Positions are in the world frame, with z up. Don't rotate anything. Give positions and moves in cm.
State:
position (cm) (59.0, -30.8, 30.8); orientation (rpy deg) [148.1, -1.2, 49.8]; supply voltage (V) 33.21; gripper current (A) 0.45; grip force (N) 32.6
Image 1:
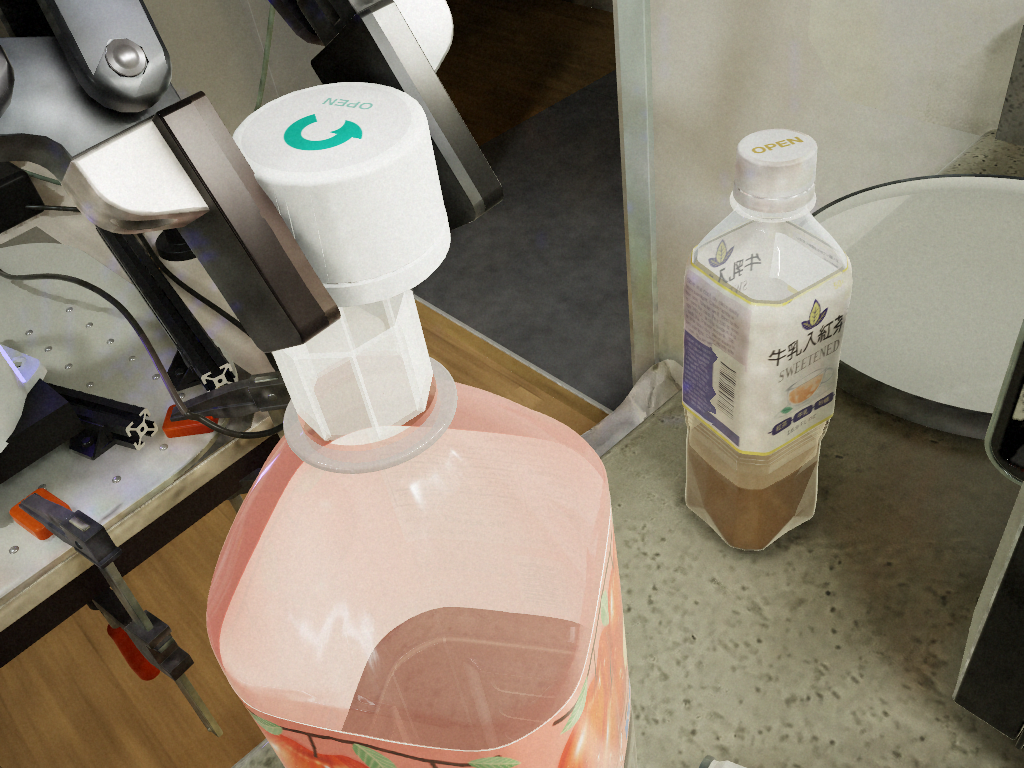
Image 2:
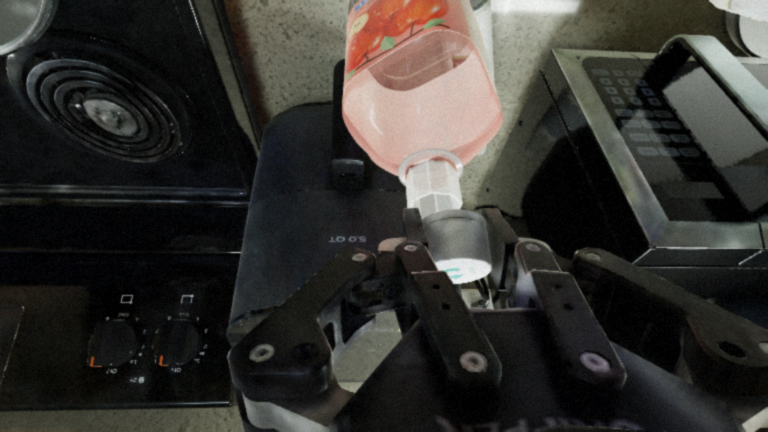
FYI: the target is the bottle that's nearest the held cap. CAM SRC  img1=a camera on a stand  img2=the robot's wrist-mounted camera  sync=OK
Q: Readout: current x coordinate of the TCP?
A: 59.0
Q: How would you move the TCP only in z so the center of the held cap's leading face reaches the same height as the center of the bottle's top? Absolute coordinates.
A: (59.0, -30.8, 29.8)
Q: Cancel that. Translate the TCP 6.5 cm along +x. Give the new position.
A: (65.5, -30.8, 30.8)
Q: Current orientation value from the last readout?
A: [148.1, -1.2, 49.8]
